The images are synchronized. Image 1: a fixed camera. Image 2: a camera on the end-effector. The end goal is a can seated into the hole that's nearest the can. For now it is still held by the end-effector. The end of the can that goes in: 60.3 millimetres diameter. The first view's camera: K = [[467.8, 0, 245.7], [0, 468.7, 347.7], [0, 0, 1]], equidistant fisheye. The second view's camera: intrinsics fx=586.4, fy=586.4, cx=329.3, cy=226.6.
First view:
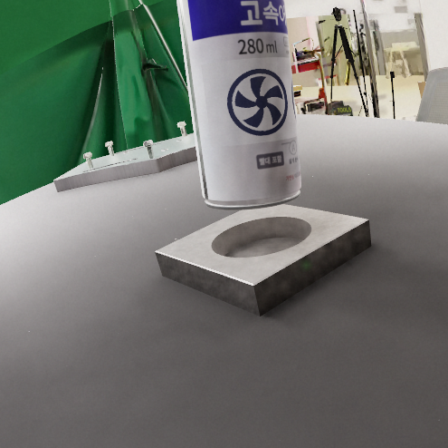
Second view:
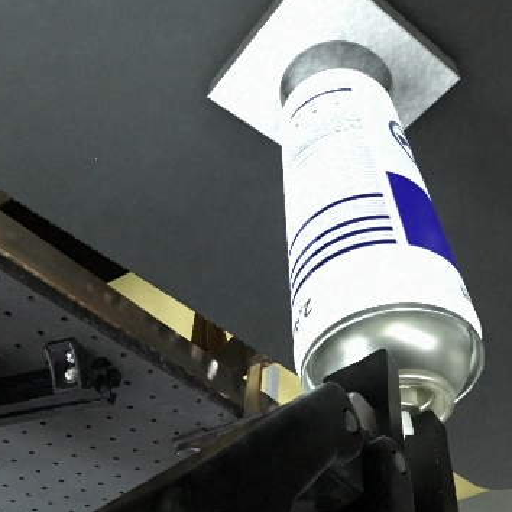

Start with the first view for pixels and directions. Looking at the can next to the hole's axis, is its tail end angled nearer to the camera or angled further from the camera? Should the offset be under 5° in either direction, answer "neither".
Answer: neither

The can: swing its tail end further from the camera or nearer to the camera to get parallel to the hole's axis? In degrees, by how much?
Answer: nearer, 4°

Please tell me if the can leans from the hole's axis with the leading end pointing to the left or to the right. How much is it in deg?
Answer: left, 5°

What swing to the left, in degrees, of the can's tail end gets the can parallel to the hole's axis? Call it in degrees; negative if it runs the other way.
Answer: 5
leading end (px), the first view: (252, 198)
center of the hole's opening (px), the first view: (260, 235)
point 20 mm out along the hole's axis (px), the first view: (255, 205)
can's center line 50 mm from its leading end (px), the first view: (243, 117)
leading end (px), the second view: (337, 119)
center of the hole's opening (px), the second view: (336, 94)
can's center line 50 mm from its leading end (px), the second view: (348, 169)
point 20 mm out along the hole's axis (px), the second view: (337, 113)
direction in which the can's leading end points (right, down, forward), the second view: [-0.09, -0.61, 0.78]
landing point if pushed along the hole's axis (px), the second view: (336, 95)
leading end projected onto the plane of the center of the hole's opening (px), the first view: (260, 235)
